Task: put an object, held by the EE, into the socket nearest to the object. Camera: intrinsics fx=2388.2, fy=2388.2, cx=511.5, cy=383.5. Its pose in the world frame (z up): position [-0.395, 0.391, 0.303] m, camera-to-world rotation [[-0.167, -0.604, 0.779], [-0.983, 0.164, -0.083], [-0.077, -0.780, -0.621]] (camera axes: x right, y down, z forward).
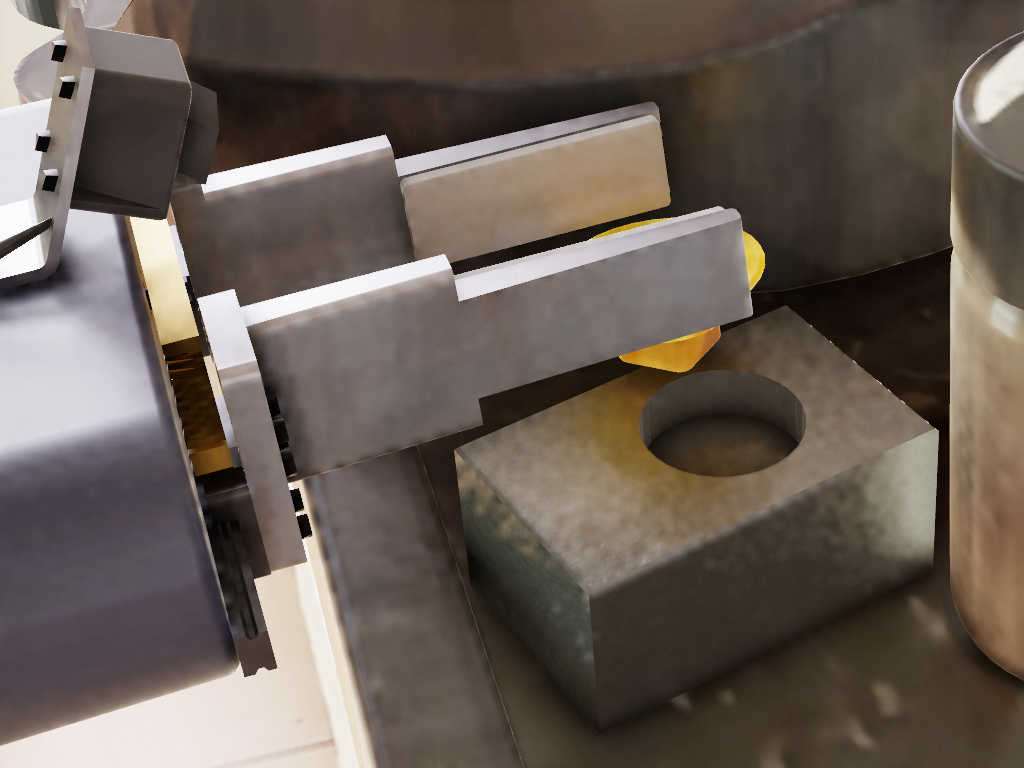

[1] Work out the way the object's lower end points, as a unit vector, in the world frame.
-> [-0.14, -0.04, -0.99]
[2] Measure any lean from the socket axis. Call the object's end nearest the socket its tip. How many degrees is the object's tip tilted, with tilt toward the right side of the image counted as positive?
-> 4°
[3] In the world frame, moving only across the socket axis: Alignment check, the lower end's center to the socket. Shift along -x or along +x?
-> -x
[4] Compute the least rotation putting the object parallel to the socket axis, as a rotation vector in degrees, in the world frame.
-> [2, -8, 0]
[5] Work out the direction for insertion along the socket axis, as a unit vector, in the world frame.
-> [0.00, 0.00, -1.00]
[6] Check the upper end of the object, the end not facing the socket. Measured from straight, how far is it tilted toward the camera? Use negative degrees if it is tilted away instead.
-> -7°
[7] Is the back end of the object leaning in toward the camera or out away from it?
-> away
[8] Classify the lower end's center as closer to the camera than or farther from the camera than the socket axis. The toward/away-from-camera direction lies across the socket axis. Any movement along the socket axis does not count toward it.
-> Farther
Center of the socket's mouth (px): (722, 421)
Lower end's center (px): (670, 348)
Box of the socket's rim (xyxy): [638, 369, 806, 476]
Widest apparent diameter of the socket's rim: 168 px
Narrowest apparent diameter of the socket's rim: 106 px
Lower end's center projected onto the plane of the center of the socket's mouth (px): (670, 363)
